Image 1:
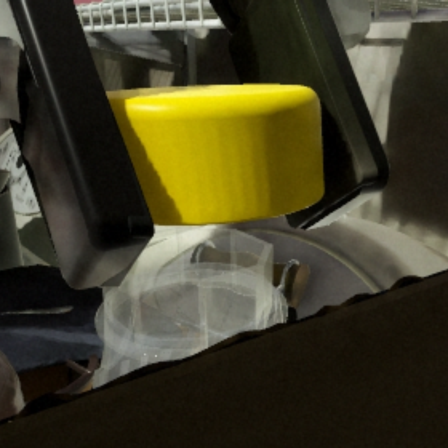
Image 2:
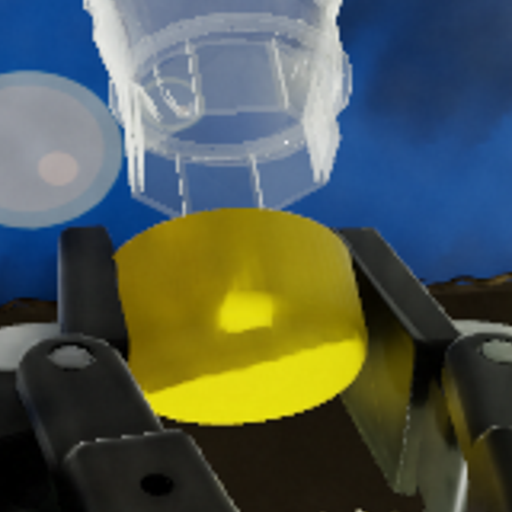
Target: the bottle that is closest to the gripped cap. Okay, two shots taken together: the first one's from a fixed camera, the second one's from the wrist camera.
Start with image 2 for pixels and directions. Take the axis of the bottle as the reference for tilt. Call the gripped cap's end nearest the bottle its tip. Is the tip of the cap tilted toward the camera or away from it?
away
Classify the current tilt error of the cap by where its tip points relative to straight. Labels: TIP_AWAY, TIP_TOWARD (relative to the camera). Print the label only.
TIP_AWAY
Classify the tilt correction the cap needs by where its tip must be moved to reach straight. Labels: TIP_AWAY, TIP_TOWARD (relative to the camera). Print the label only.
TIP_TOWARD
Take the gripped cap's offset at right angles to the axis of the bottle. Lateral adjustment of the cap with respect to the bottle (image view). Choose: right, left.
Right
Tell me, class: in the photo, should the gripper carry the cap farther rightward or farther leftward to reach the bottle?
It should carry it farther rightward.
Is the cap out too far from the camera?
Yes
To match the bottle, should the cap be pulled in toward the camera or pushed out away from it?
Pulled in
